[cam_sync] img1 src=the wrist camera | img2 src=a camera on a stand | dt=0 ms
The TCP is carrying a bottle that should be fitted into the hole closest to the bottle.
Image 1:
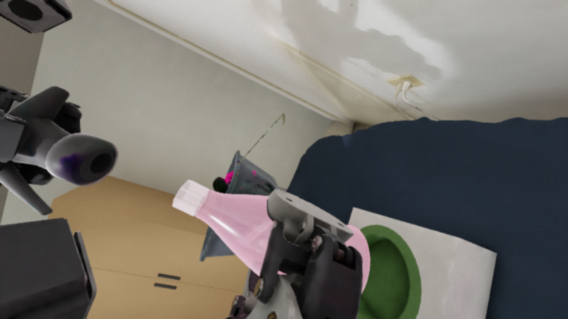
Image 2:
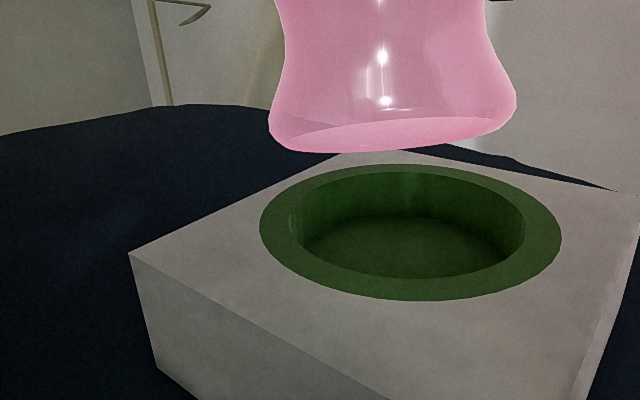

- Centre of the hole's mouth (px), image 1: [372, 274]
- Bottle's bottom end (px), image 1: [346, 266]
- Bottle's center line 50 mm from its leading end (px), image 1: [296, 243]
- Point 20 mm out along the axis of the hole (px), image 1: [354, 269]
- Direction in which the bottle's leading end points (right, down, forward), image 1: [0.89, 0.44, 0.11]
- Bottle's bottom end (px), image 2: [388, 131]
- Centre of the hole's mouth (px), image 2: [402, 213]
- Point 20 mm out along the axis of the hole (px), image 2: [404, 151]
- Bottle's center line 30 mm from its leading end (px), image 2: [380, 22]
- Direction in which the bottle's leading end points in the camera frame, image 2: [0.11, 0.96, 0.26]
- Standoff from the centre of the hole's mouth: 25 mm
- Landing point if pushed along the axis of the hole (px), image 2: [387, 210]
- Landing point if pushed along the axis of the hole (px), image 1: [368, 272]

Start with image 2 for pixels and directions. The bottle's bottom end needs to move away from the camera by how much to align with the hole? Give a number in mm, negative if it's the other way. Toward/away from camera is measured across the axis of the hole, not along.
-2

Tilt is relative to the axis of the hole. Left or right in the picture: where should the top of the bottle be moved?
Right

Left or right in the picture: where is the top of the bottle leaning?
Left

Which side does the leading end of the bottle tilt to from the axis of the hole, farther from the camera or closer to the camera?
Closer

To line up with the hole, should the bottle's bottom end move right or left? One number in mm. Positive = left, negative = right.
-5

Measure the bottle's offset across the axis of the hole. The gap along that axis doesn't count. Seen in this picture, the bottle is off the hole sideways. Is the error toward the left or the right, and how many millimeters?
Toward the left, 5 mm

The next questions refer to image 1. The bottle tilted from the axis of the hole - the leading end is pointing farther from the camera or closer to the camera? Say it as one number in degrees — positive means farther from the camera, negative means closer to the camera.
-7

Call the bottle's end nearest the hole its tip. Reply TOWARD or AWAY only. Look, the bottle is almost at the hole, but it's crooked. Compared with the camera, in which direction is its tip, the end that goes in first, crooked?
TOWARD
